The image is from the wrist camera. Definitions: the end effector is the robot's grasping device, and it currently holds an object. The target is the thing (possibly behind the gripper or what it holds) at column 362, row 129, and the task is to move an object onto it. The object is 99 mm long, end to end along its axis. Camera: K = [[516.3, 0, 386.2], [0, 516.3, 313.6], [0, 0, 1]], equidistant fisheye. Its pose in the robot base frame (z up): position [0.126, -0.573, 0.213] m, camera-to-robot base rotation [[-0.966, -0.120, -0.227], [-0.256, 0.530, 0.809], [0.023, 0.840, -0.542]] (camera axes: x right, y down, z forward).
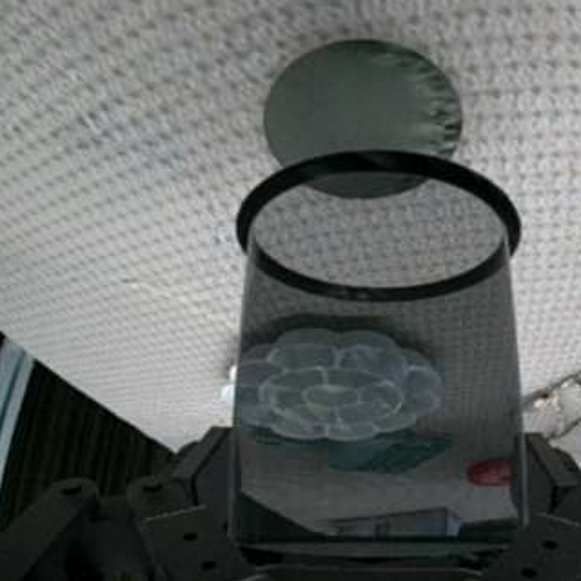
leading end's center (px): (377, 233)
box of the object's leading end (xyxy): [239, 145, 513, 289]
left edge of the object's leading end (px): (242, 234)
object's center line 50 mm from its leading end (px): (376, 385)
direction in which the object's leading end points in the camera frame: [0.00, -0.93, 0.37]
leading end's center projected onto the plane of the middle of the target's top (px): (375, 135)
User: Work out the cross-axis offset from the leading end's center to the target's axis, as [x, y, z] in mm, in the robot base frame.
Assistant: [5.7, -1.9, 0.0]
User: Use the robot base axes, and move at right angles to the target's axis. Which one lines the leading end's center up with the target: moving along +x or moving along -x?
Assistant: +x
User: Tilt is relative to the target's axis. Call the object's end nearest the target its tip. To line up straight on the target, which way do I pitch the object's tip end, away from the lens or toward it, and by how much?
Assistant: Away from the lens, 11°
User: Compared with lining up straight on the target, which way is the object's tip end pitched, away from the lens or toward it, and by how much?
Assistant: Toward the lens, 11°
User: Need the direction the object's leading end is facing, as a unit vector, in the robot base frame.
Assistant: [0.03, -0.19, -0.98]
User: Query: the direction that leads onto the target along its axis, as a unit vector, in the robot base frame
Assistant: [0.00, 0.00, -1.00]
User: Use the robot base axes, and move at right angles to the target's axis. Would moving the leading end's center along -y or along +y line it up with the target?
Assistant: -y
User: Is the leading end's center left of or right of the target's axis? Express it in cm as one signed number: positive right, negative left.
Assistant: 0.51
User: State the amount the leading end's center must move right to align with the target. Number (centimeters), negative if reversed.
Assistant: -0.51
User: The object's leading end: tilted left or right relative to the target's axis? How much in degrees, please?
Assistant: right, 1°
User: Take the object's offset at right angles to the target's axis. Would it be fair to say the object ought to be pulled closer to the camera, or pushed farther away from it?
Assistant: pulled
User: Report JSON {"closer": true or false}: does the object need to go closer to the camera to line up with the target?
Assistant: {"closer": true}
